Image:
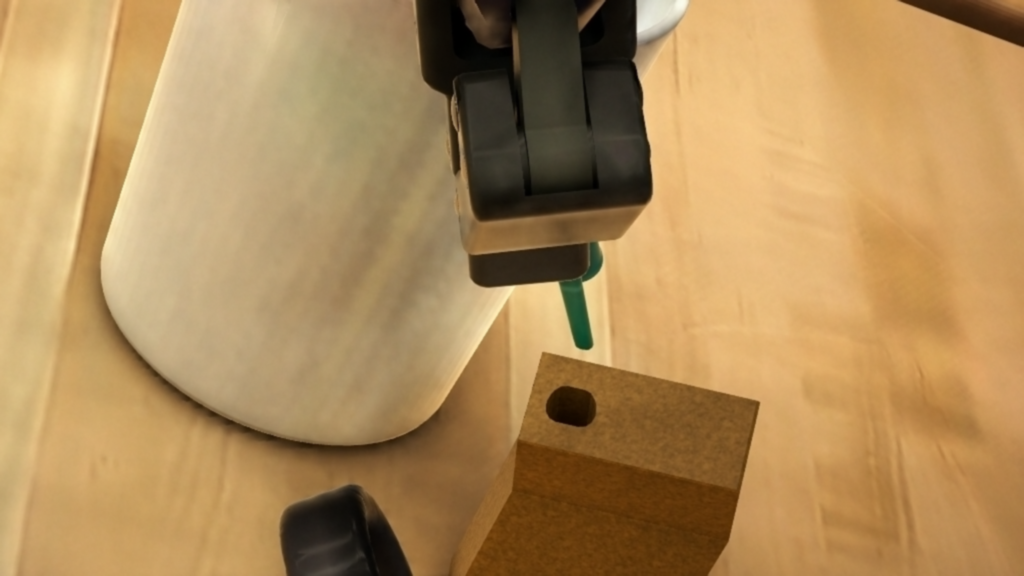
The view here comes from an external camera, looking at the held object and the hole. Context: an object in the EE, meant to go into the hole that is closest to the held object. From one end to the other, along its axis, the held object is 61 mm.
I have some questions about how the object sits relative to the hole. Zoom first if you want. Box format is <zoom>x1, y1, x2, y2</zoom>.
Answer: <zoom>440, 250, 660, 470</zoom>
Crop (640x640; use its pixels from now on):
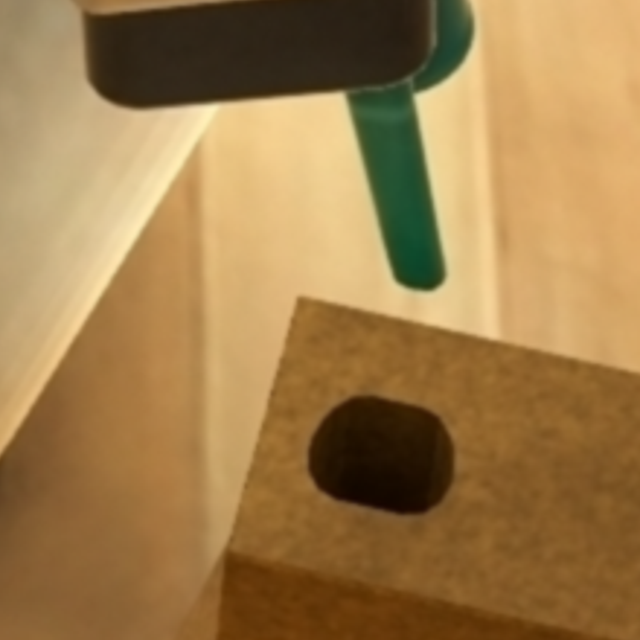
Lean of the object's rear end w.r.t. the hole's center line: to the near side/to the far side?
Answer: Near side
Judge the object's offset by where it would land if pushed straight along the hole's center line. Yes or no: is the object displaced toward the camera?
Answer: No
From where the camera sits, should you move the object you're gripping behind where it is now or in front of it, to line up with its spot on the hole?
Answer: In front
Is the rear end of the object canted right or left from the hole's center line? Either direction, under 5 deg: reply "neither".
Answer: Left
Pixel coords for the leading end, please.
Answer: (422, 282)
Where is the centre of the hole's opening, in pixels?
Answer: (383, 454)
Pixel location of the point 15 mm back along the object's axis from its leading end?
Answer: (396, 162)
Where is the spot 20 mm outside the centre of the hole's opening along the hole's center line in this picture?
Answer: (405, 289)
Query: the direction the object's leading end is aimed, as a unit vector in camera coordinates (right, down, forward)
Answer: [0.13, 0.54, 0.83]
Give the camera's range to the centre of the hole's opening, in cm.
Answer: 56.8 cm
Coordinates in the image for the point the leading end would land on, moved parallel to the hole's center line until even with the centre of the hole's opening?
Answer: (407, 387)
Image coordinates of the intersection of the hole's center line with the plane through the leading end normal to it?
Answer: (397, 349)
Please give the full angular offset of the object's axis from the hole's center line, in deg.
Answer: 11
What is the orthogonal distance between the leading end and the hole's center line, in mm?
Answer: 5.6
